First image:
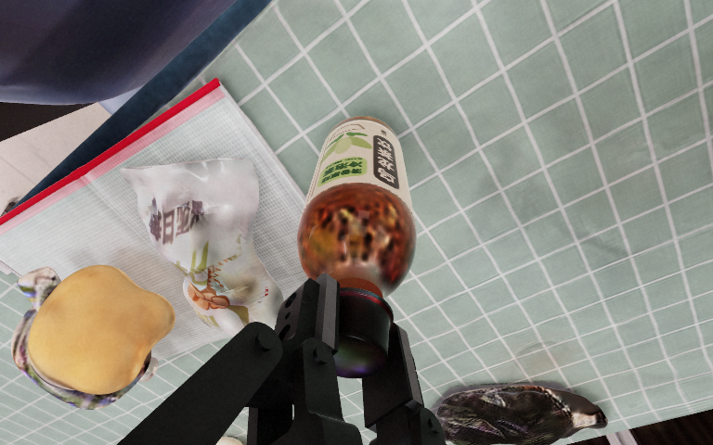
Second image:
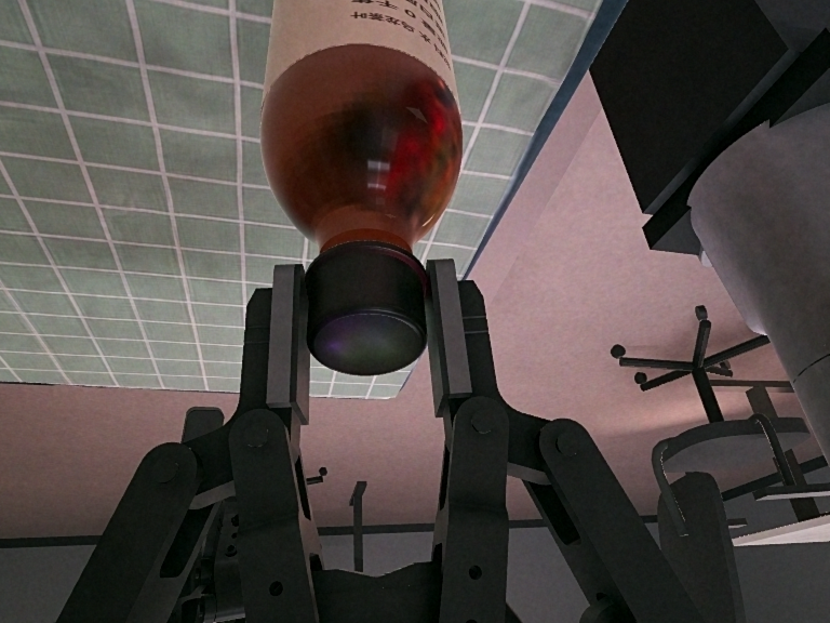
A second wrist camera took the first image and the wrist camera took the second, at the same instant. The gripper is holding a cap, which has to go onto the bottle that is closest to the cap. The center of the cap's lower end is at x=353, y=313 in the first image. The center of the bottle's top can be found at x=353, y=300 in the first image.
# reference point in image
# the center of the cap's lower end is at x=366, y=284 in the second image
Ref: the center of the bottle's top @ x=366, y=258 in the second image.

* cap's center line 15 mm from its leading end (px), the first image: x=348, y=345
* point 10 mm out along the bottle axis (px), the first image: x=352, y=317
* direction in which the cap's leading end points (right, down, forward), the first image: [0.12, -0.62, 0.77]
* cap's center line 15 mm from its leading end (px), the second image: x=367, y=327
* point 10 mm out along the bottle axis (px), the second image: x=367, y=288
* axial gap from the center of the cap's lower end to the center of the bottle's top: 8.2 mm
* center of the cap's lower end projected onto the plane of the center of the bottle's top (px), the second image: x=366, y=260
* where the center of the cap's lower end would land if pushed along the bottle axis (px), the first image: x=354, y=299
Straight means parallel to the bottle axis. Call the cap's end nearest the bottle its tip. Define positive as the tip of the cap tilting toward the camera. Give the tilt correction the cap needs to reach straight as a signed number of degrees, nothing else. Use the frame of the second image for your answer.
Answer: 7
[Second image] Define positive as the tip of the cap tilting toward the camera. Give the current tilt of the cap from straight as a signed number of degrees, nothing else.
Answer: -7
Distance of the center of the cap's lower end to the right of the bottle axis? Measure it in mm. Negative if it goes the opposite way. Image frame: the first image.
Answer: 0.4
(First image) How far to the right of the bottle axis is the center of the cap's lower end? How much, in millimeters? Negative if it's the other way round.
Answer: 0.4
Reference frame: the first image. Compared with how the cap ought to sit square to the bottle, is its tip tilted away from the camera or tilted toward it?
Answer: Toward it
